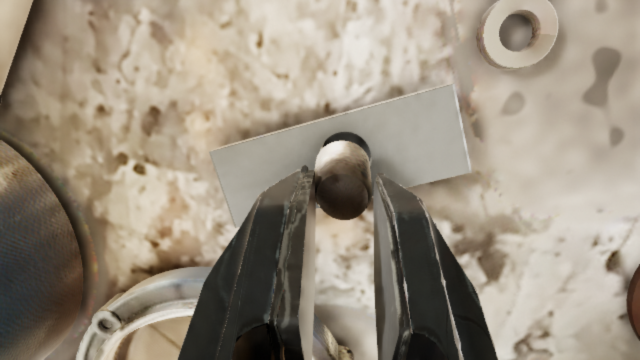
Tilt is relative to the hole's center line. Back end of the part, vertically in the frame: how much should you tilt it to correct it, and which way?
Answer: 19°, up

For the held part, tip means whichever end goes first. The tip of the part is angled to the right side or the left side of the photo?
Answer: It is angled to the left side.

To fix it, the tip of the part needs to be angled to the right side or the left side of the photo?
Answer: It needs to be angled to the right side.

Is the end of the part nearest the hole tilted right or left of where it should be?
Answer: left
